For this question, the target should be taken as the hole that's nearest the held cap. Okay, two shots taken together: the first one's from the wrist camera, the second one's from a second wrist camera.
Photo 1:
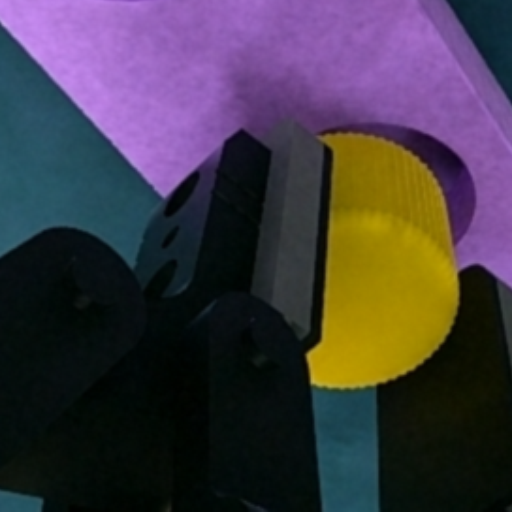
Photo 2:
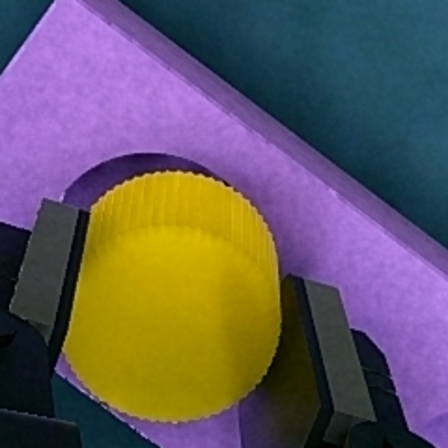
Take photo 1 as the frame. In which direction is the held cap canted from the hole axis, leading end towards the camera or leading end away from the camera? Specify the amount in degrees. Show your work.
If it were straight, the held cap would be seen about 45° from end-on
It's seen about 37° from end-on
Its rear end leans 45 - 37 = 8° towards the camera, so its leading end points away from the camera
=> 8 degrees away
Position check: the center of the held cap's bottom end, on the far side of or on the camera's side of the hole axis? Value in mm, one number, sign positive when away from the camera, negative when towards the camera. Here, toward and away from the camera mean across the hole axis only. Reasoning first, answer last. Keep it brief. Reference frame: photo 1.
Photo 1: leading end at (344, 218), hole at (366, 207)
Photo 2: leading end at (173, 265), hole at (151, 260)
Let g be the gap along the axis, d the offset away from photo 1's camera, and s the offset to the right in photo 1
s ≈ -3.4 mm
In photo 1 it looks 1.4 mm out along the axis: 0.71 g + 0.71 d + 0.01 s = 1.4
In photo 2 it looks -0.5 mm out along the axis: 0.34 g - 0.65 d + 0.68 s = -0.5
Solving: g = 3.2 mm, d = -1.1 mm
=> -1.1
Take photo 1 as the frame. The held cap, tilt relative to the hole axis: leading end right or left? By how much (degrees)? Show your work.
Leading end at (344, 218)
10 mm back along its center line: (345, 263)
If it were straight, that would be at (346, 272)
The difference has a component of 0.2 px left
At about 7.36 px/mm, that's 0.2 / 7.36 = 0.0 mm
Its rear end leans asin(0.0 / 10) = 0° that way
=> 0 degrees
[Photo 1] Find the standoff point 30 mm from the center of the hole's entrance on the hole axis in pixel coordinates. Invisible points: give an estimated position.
(379, 381)
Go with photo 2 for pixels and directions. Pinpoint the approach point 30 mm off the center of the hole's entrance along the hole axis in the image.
(122, 339)
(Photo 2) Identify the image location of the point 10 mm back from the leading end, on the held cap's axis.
(171, 298)
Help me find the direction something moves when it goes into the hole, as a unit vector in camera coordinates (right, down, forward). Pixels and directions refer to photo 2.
[0.09, -0.21, 0.97]
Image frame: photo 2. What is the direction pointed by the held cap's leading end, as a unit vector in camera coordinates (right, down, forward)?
[0.02, -0.34, 0.94]
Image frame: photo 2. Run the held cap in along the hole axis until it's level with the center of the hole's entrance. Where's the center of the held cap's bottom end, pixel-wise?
(176, 258)
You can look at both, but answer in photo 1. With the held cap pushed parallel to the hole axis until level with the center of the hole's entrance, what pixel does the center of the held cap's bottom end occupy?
(343, 203)
